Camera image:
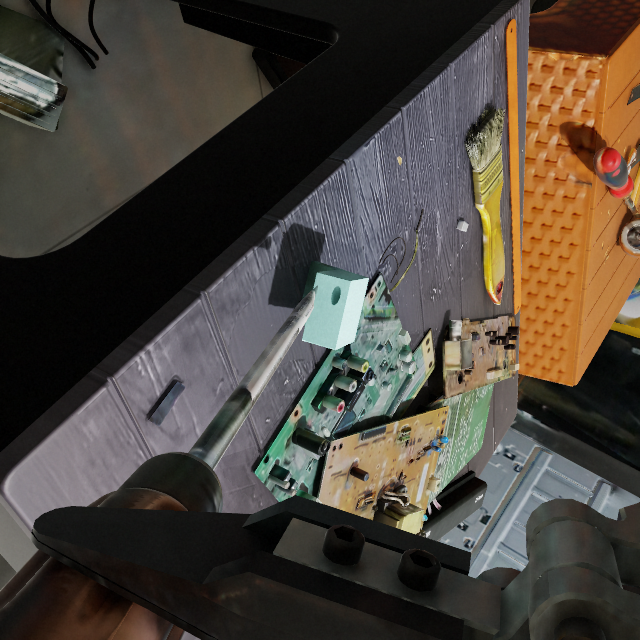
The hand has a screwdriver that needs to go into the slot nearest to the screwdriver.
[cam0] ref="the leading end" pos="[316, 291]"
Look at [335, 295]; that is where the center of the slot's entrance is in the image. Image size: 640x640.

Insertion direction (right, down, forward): [0.31, -0.10, 0.94]
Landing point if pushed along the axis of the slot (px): [323, 289]
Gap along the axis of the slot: 10.6 mm
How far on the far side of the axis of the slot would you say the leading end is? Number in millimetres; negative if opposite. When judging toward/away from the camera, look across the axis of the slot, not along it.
5.8
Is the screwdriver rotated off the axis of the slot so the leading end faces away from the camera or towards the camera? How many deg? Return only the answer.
9.1° away
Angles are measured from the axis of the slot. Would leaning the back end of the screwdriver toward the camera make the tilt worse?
Yes
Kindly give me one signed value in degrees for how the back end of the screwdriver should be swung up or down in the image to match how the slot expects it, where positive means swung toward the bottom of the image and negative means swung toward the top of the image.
-9.6°
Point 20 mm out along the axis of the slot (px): [323, 298]
